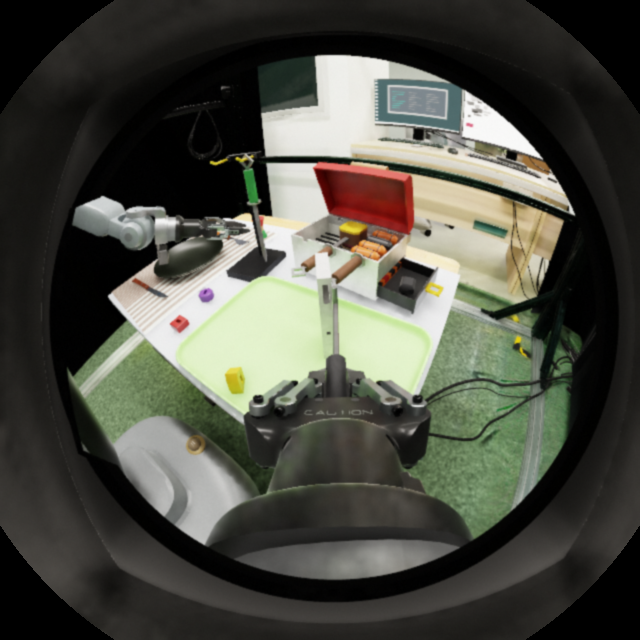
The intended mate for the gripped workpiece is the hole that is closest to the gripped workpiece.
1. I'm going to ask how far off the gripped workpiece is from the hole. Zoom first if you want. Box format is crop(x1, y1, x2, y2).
crop(270, 260, 390, 380)
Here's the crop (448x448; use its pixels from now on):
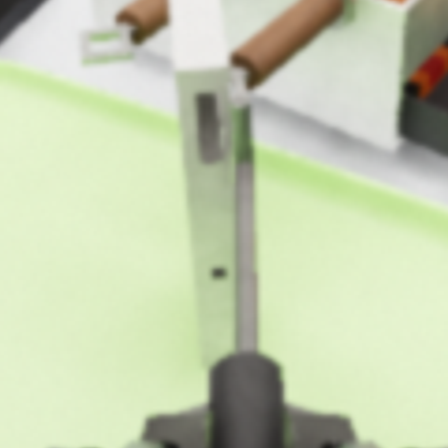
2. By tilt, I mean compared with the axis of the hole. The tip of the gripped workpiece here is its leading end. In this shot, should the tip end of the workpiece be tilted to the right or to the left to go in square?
It should be tilted to the left.
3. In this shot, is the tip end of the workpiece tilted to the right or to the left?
It's tilted to the right.
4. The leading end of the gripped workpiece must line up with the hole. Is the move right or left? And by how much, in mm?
Left, 10 mm
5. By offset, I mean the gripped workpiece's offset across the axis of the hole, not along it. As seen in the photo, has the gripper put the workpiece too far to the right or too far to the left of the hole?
It has put it too far to the right.
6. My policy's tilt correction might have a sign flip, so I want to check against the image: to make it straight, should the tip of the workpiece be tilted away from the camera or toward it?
The tip should be tilted toward the camera.
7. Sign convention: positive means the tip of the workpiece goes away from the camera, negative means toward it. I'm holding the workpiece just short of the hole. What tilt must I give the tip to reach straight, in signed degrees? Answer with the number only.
-5
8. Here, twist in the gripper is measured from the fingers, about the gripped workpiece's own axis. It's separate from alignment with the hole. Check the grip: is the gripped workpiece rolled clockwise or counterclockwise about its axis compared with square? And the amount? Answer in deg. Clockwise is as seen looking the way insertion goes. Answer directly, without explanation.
Counterclockwise, 4°
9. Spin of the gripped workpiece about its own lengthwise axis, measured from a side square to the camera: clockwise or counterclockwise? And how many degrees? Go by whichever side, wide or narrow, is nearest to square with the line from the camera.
Counterclockwise, 3°
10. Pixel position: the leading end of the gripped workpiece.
[242, 132]
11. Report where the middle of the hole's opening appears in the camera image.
[209, 129]
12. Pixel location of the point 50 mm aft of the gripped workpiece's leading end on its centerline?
[243, 236]
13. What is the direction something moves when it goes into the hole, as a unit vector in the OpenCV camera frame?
[-0.05, -0.70, 0.71]
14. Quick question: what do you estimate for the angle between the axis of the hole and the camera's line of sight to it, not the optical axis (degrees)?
39°
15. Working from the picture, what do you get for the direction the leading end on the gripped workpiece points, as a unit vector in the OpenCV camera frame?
[0.04, -0.64, 0.77]
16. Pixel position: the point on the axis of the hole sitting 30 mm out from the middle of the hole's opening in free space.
[216, 194]
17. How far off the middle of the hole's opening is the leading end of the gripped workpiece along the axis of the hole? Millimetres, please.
3 mm
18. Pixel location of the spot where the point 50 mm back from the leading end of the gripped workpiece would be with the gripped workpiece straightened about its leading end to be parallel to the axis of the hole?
[259, 247]
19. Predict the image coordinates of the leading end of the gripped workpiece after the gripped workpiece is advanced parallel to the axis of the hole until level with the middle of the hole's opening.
[242, 125]
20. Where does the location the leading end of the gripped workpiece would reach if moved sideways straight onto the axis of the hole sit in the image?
[210, 135]
